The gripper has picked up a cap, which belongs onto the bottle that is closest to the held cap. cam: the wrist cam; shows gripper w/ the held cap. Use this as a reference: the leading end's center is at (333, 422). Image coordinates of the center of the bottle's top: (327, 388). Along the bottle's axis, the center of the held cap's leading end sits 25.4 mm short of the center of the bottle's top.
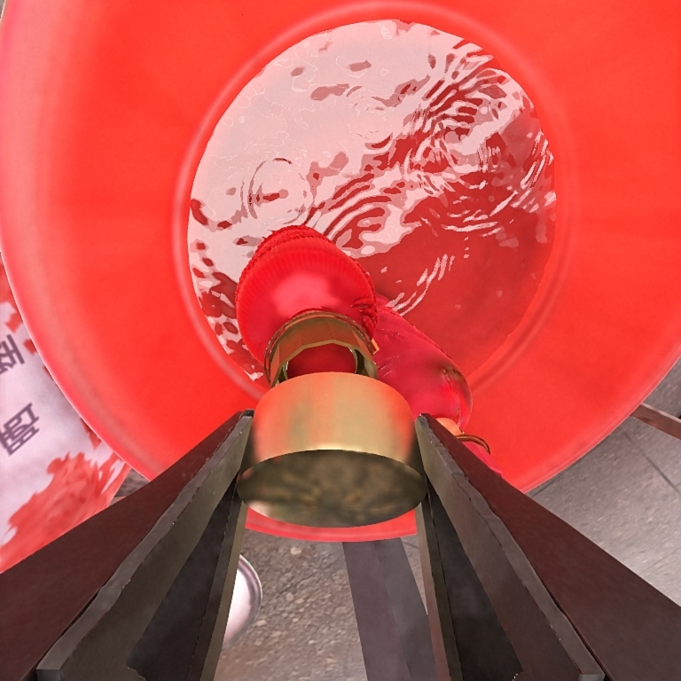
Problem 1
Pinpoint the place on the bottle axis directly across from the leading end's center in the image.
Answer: (338, 435)
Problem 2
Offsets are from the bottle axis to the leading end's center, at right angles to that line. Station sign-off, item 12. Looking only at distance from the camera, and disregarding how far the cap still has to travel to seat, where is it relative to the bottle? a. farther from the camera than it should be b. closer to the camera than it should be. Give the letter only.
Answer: b
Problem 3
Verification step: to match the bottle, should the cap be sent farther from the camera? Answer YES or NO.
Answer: YES
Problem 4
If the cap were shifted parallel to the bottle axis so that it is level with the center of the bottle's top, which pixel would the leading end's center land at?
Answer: (322, 377)
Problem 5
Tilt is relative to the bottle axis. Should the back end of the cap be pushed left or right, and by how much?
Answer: Right, 13°
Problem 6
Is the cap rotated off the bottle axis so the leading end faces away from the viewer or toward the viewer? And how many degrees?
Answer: 15 deg toward
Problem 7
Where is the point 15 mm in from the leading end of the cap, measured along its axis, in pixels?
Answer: (332, 470)
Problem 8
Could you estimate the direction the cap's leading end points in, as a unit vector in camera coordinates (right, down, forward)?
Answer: [0.00, -0.68, 0.73]
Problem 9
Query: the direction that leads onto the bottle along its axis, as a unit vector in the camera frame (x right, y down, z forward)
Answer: [-0.18, -0.44, 0.88]
